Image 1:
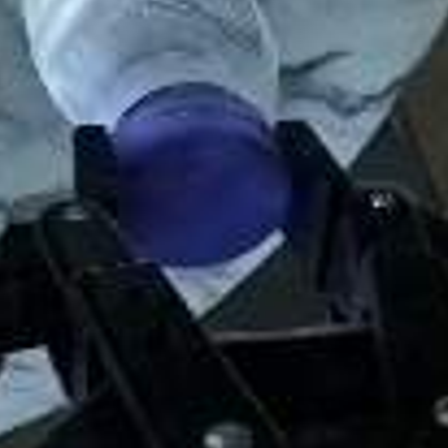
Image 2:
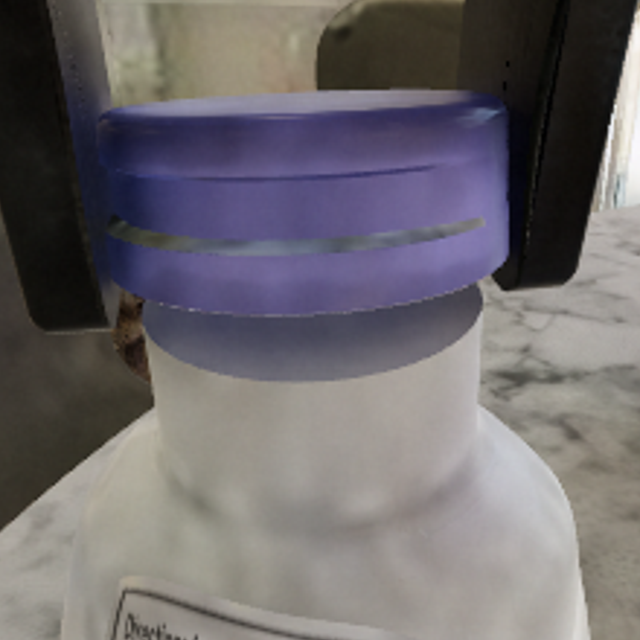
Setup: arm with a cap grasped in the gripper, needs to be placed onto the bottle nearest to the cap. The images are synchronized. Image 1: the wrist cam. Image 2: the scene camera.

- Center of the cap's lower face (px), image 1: [189, 162]
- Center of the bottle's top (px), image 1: [186, 151]
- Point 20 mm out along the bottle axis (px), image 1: [202, 205]
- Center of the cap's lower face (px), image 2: [310, 252]
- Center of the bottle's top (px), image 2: [312, 291]
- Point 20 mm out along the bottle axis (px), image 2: [302, 98]
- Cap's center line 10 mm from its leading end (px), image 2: [304, 154]
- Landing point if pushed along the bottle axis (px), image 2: [312, 291]
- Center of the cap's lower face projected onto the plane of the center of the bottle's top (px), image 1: [186, 151]

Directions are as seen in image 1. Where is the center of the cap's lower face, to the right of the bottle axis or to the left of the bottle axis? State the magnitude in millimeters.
0 mm

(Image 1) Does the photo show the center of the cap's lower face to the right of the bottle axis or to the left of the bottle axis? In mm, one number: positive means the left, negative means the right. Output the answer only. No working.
0

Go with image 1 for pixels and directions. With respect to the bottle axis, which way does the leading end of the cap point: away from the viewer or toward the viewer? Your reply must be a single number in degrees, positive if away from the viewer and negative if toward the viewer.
-8

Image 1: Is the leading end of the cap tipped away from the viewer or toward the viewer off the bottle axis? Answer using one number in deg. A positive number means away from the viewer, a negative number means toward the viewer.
-8

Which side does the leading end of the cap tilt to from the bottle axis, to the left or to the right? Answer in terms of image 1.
Right

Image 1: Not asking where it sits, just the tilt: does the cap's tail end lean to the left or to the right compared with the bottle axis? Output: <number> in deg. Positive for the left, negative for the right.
3
